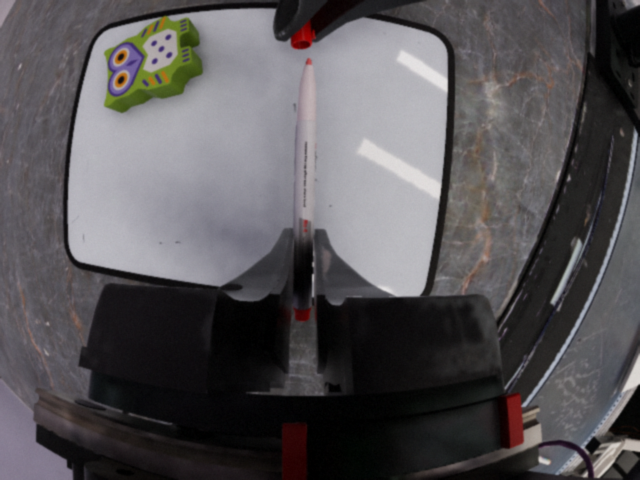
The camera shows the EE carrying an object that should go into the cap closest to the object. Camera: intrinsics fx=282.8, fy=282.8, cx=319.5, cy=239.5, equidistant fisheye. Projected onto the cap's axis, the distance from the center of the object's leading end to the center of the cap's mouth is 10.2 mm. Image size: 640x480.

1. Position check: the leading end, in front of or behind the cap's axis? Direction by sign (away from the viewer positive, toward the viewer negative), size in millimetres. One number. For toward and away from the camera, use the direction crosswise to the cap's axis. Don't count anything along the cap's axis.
-3.8

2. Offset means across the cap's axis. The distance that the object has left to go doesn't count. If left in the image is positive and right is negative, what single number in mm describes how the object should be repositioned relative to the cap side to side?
+3.2 mm

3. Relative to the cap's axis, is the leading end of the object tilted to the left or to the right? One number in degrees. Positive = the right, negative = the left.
6

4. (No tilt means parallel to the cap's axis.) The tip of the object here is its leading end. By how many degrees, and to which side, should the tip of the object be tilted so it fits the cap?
6° to the left

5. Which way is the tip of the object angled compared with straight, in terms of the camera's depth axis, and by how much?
Toward the camera, 4°

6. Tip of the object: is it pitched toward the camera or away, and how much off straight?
Toward, 4°

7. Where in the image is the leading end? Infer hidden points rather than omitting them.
[309, 58]

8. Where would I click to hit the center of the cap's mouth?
[301, 44]

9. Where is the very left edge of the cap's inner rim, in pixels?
[292, 45]

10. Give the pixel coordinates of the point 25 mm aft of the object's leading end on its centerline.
[307, 106]

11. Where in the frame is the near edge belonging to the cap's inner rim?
[301, 40]

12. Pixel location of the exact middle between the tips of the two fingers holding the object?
[303, 229]

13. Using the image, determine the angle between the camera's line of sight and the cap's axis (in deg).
61

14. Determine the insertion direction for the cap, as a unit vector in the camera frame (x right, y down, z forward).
[-0.08, -0.98, -0.18]

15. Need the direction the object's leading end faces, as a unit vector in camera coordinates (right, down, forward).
[0.03, -0.97, -0.25]

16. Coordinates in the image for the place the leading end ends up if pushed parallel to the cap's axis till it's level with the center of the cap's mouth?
[307, 41]

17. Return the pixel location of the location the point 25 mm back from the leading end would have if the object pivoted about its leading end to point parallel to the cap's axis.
[312, 105]

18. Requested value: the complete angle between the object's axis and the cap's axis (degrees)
7
